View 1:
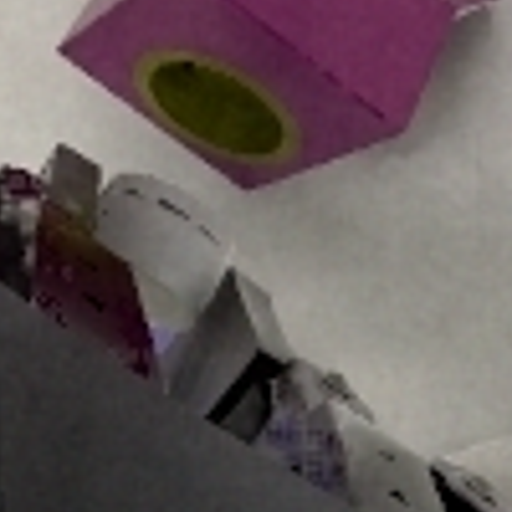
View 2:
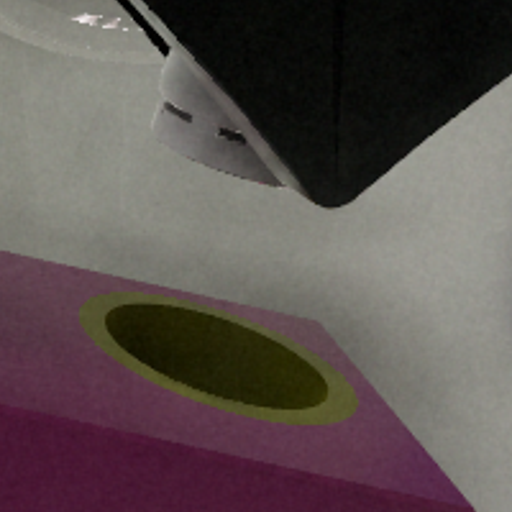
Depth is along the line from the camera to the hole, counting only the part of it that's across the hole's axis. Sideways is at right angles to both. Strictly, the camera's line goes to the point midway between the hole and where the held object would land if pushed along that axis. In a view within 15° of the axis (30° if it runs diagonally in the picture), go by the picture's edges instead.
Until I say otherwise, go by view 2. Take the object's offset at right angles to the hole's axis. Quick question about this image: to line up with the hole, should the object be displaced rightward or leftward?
It should be displaced rightward.
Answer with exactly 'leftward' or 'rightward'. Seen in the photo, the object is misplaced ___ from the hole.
leftward
